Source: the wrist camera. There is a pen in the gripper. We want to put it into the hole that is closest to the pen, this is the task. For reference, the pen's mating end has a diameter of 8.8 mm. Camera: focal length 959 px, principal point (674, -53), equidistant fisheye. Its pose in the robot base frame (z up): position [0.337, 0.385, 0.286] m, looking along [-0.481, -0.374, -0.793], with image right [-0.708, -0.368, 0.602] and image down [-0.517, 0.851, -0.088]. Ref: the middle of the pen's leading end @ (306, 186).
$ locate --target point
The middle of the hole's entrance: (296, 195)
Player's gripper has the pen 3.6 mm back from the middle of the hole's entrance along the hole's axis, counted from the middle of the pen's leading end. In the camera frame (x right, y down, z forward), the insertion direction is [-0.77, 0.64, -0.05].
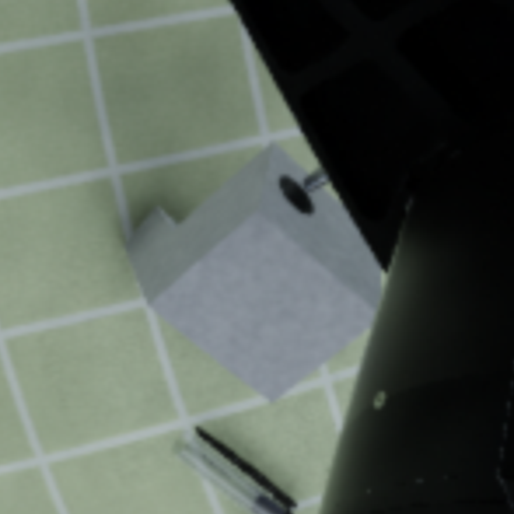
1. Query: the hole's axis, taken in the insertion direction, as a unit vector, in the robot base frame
[0.24, 0.85, -0.48]

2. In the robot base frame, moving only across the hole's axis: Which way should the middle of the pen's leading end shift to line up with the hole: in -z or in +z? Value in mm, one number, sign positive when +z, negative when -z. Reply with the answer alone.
-0.2

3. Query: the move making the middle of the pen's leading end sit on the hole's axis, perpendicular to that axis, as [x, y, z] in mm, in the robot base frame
[-0.1, -0.1, -0.2]

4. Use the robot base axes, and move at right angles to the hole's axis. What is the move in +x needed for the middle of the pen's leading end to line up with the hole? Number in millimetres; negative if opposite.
-0.1

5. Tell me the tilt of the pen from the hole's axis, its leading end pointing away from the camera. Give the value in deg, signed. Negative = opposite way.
8
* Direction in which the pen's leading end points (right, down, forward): [-0.82, 0.56, 0.07]
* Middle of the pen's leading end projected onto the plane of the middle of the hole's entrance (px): (296, 195)
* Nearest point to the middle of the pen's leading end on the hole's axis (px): (307, 186)
